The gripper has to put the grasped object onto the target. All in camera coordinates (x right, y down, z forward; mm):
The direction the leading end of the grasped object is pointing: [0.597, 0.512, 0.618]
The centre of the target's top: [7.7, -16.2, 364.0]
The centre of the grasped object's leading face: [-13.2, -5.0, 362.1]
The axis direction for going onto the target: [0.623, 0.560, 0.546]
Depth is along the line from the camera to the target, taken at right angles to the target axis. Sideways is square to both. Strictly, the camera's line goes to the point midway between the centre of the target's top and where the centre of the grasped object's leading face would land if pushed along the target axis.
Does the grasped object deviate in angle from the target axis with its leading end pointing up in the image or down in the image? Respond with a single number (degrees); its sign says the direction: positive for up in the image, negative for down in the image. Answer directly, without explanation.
1
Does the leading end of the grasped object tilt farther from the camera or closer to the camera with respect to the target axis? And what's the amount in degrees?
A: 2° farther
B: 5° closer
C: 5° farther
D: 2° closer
C
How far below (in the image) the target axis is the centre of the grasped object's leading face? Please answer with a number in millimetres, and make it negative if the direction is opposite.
22.4
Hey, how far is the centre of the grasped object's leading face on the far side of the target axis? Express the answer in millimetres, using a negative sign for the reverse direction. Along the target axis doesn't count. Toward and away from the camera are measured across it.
2.4
